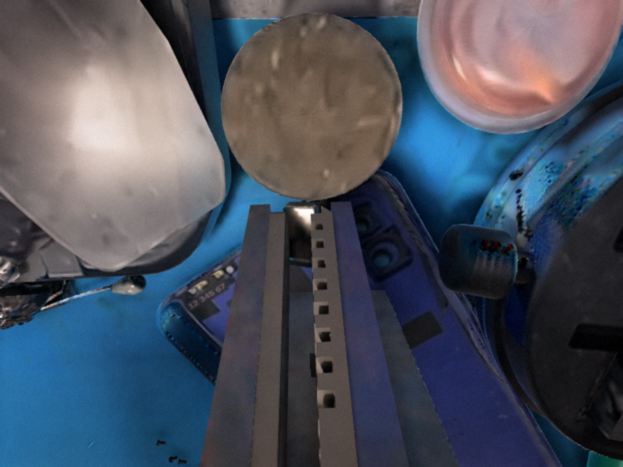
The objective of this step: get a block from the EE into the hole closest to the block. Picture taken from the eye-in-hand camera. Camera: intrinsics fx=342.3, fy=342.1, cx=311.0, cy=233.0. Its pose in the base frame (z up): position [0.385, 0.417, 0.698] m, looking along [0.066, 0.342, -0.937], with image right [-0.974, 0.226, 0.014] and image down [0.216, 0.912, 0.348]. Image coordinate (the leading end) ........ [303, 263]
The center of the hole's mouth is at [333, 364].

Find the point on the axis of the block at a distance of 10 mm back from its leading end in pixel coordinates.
[301, 217]

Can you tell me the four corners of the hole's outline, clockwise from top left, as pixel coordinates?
[309, 353], [354, 352], [358, 376], [309, 377]

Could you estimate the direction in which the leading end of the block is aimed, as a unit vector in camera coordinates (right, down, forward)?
[0.02, 0.94, 0.34]

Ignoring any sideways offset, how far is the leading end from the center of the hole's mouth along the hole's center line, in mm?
24.3 mm

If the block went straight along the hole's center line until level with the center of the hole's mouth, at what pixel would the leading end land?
[306, 360]

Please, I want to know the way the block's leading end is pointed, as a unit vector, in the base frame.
[0.21, 0.98, 0.01]

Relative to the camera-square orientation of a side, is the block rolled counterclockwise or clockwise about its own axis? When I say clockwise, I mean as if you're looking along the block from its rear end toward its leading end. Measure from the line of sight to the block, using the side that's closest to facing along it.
clockwise

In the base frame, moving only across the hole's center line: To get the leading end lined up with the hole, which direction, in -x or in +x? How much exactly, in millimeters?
-x, 5.8 mm

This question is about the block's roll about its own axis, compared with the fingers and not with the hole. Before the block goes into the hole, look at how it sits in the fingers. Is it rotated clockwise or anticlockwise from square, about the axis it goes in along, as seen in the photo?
It's rotated clockwise from square.

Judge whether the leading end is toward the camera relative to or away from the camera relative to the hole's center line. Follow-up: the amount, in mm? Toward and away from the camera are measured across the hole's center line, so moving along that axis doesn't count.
away, 1.4 mm

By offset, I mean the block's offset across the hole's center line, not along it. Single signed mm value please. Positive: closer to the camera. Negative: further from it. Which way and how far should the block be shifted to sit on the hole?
1.4

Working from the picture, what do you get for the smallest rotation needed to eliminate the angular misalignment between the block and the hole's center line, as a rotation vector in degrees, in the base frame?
[0, 0, 0]

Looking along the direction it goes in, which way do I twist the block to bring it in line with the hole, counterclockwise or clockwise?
Twist it 12.7° counterclockwise.
